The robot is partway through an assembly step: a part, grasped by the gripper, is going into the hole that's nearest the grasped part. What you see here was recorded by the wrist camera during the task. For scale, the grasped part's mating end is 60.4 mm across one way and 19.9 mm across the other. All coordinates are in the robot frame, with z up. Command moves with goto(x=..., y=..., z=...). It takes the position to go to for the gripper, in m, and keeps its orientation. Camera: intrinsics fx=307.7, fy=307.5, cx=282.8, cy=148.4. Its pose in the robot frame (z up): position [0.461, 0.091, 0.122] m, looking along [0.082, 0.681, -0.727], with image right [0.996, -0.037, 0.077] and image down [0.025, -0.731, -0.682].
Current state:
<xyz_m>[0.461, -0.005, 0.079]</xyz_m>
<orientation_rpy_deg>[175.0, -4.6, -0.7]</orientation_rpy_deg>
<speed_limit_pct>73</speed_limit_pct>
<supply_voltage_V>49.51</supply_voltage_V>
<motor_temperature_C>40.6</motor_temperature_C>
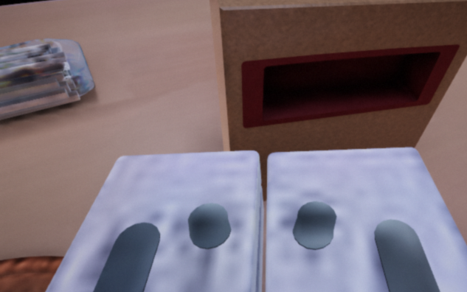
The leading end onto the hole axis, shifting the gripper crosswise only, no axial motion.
goto(x=0.498, y=0.004, z=0.074)
